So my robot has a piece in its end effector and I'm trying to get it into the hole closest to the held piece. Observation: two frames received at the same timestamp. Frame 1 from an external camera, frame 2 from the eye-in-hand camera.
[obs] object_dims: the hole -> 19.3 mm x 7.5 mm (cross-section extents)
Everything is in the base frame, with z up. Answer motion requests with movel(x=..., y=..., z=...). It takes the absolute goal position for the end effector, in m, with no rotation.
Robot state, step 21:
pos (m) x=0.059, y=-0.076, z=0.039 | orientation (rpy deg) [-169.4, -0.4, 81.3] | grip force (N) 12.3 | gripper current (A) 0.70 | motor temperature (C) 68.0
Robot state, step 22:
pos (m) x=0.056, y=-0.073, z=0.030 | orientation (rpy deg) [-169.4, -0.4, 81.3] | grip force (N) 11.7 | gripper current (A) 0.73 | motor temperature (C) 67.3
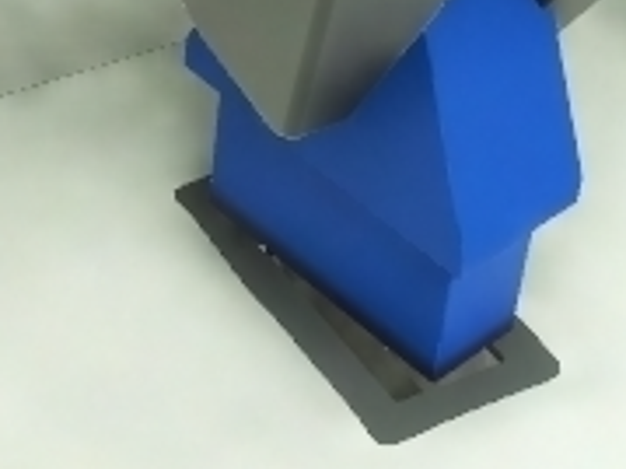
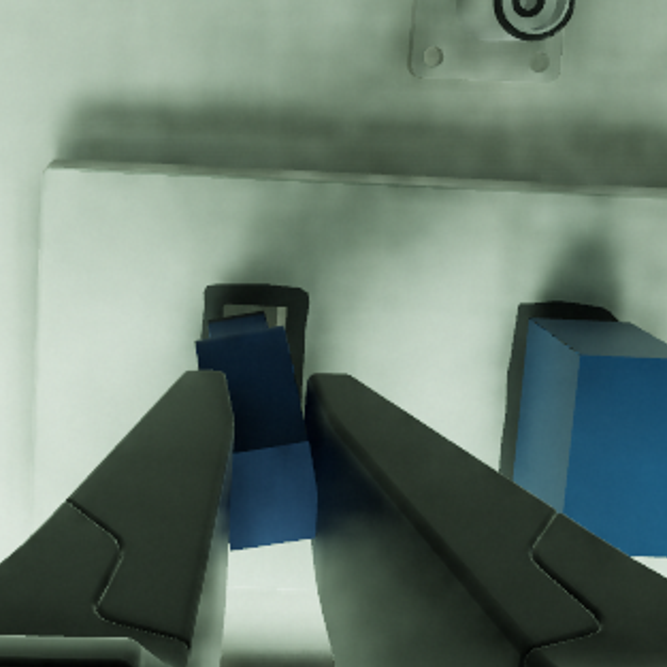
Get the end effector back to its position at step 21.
movel(x=0.059, y=-0.076, z=0.039)
